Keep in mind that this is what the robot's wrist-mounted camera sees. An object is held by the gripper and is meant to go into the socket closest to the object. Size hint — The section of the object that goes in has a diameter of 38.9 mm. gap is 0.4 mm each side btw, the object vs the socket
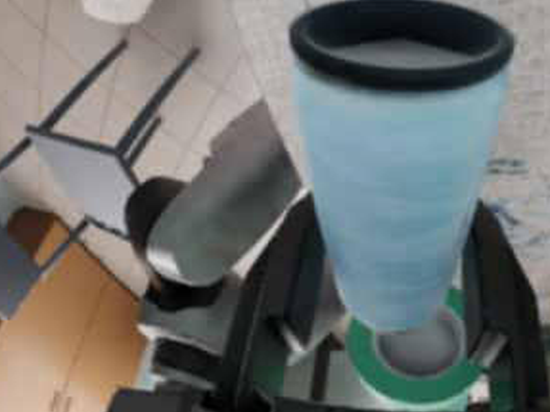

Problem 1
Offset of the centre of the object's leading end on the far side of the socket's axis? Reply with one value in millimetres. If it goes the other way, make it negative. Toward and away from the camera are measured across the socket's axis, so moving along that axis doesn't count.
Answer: -1.3

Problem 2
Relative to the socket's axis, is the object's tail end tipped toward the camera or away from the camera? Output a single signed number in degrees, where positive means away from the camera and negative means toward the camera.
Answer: 9

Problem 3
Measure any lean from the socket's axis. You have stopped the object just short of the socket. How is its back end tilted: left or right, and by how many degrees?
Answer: Right, 2°

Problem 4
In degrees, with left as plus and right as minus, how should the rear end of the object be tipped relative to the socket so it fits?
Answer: +2°
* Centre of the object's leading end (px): [392, 304]
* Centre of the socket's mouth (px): [419, 337]
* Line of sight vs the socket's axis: 20 degrees

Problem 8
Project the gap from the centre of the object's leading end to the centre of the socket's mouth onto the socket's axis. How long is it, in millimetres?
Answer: Can't tell exactly at this size: about 25 to 46 mm. A closer look would settle it.
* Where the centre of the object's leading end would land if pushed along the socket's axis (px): [395, 339]
